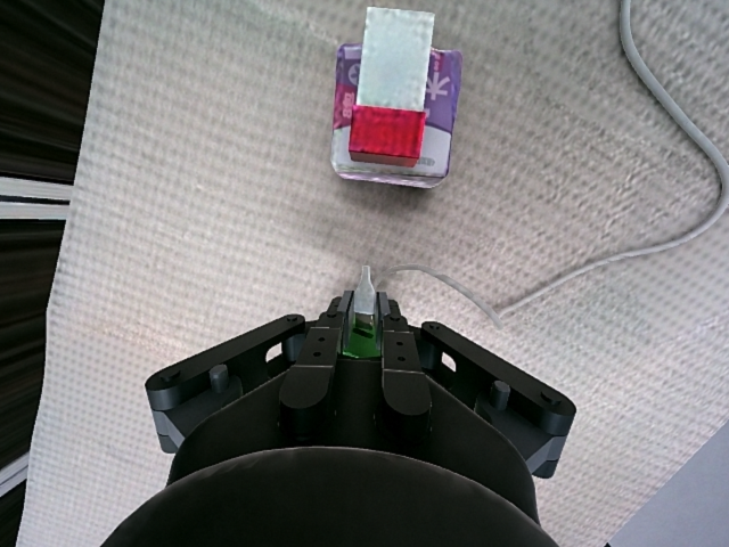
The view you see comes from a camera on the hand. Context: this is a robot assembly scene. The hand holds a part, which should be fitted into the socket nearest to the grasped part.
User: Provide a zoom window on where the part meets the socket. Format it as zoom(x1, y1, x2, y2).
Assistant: zoom(300, 230, 430, 360)
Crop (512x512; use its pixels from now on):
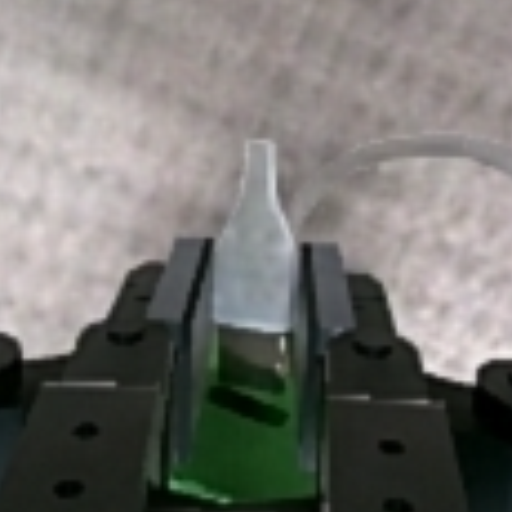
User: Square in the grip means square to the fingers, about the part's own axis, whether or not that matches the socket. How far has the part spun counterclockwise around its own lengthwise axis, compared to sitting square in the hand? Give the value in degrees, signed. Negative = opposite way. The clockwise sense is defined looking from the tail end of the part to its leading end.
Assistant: -18.0
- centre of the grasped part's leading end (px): (252, 385)
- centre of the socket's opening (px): (245, 405)
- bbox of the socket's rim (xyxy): [203, 384, 287, 427]
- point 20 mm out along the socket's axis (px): (275, 305)
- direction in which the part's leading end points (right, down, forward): [-0.03, 0.98, 0.20]
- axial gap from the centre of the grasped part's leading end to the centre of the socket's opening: 5.0 mm
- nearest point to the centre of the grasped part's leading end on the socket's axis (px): (253, 380)
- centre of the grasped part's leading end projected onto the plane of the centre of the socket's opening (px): (245, 410)
